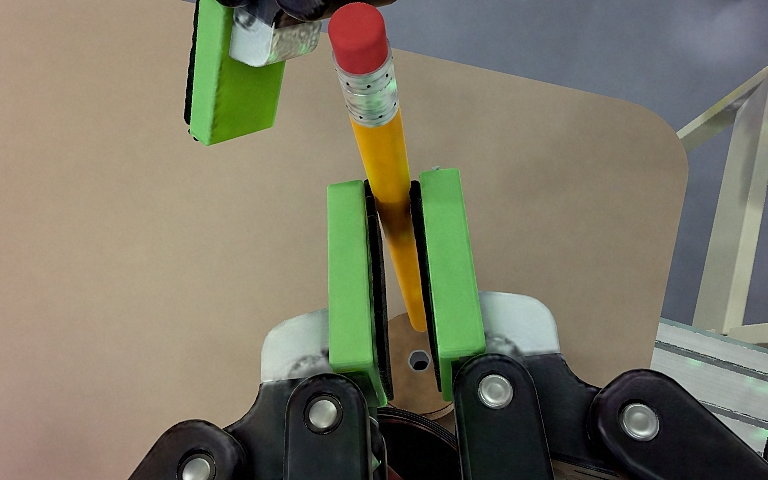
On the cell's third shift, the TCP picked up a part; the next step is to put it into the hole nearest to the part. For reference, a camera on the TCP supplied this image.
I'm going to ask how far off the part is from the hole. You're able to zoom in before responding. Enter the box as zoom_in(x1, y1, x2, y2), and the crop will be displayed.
zoom_in(380, 280, 490, 390)
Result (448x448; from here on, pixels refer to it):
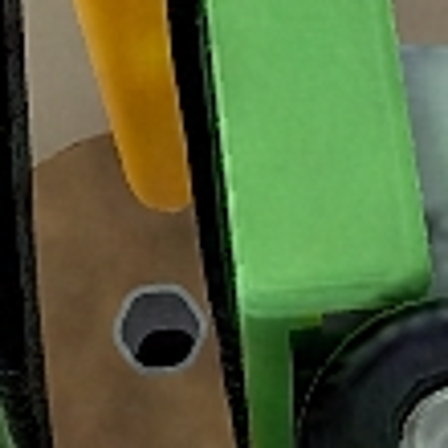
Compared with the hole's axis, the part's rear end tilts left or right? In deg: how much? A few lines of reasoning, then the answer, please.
Bottom at [174, 209]
50 mm back along its center line: [148, 90]
If it were straight, that would be at [153, 85]
The difference has a component of 4.9 px left
At about 12.37 px/mm, that's 4.9 / 12.37 = 0.4 mm
Its rear end leans asin(0.4 / 50) = 0° that way
=> 0°
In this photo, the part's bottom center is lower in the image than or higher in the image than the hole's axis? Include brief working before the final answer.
Bottom at [174, 209], hole at [159, 329]
Gap along the axis ≈ 8.7 mm
Pushed straight in, it lands at [177, 226]
Its miss has a component of 102.4 px up in the image
Scale that way ≈ 9.71 px/mm
Offset = 102.4 / 9.71 = 10.5 mm
=> higher
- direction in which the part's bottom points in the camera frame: [0.10, 0.34, 0.93]
